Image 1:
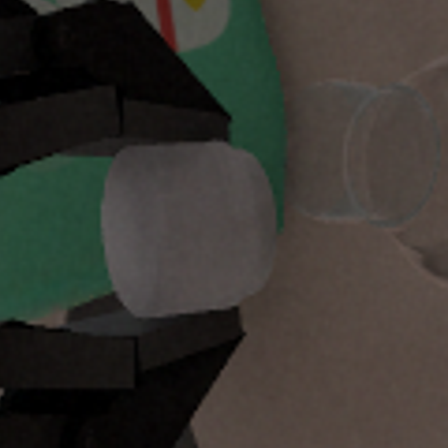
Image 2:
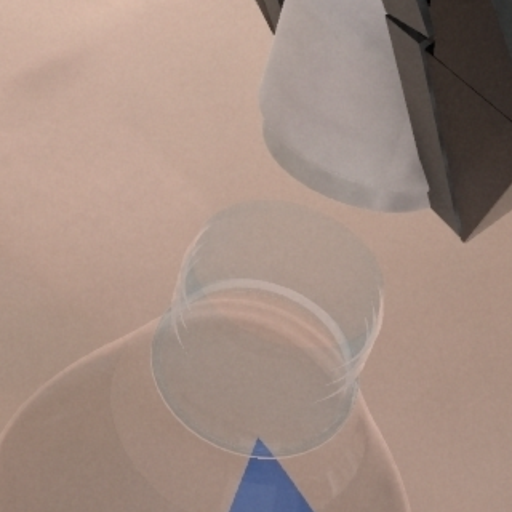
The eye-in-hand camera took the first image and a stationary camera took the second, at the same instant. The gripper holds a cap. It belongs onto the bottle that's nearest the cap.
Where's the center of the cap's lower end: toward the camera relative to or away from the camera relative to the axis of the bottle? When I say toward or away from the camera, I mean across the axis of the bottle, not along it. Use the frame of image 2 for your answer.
Away

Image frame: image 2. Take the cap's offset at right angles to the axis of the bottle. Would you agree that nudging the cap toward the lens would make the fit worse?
No

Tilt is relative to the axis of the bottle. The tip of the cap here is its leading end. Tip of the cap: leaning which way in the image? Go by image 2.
Right

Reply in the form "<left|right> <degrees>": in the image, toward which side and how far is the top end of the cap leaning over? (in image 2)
left 2

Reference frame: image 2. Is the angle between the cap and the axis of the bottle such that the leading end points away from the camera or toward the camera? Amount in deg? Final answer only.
Toward, 5°

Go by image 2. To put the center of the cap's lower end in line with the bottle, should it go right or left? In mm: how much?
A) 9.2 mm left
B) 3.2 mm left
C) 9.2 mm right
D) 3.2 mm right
B

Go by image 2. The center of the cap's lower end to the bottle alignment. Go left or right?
Left
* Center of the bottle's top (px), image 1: (323, 149)
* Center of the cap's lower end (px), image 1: (240, 222)
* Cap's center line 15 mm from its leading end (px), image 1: (172, 228)
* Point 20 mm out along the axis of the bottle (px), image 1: (232, 142)
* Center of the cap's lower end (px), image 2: (359, 150)
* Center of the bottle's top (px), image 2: (286, 279)
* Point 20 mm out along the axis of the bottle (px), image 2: (328, 161)
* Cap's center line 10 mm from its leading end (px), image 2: (379, 91)
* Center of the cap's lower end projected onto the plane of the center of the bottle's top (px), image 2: (345, 187)
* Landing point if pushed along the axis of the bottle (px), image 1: (270, 222)
